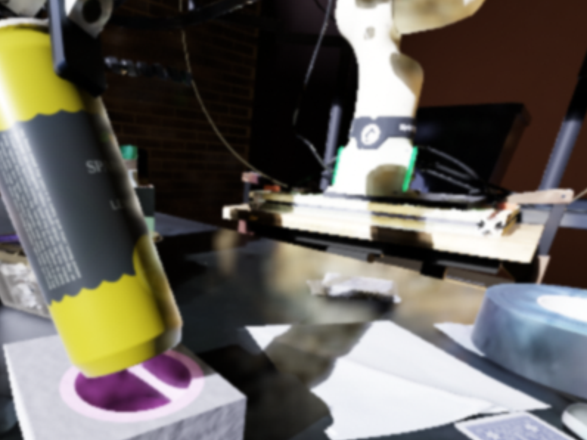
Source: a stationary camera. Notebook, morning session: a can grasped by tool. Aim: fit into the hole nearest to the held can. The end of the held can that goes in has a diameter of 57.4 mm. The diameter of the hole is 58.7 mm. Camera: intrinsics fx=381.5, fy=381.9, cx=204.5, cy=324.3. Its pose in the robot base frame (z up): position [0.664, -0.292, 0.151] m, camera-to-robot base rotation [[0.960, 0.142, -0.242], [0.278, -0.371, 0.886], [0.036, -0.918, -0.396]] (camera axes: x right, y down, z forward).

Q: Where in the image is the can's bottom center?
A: (134, 357)
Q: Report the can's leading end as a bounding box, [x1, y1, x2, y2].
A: [85, 338, 181, 378]
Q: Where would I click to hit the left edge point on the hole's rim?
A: (74, 381)
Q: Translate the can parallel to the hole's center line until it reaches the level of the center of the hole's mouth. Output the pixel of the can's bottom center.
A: (135, 378)
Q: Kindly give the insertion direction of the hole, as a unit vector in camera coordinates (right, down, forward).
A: [-0.04, 0.92, 0.40]
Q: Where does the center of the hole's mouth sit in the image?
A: (134, 377)
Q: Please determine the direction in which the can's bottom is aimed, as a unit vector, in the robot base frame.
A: [0.42, -0.13, -0.90]
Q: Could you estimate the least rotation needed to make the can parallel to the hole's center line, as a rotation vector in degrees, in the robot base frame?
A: [8, 25, 0]
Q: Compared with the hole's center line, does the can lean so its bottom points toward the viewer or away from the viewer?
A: toward
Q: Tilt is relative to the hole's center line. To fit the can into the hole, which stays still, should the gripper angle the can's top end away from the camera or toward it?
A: Angle the top end 19 degrees toward the camera.
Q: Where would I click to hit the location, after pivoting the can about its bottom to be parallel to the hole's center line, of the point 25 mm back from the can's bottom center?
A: (132, 310)
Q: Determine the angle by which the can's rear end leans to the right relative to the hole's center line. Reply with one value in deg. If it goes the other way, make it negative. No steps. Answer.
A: -18
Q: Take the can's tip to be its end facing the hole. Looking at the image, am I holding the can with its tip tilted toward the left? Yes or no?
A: No
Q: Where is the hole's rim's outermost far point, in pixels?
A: (133, 351)
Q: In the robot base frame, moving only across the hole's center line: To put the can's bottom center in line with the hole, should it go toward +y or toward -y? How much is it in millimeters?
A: 0 mm
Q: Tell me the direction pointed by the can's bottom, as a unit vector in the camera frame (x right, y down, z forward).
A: [0.33, 0.93, 0.14]
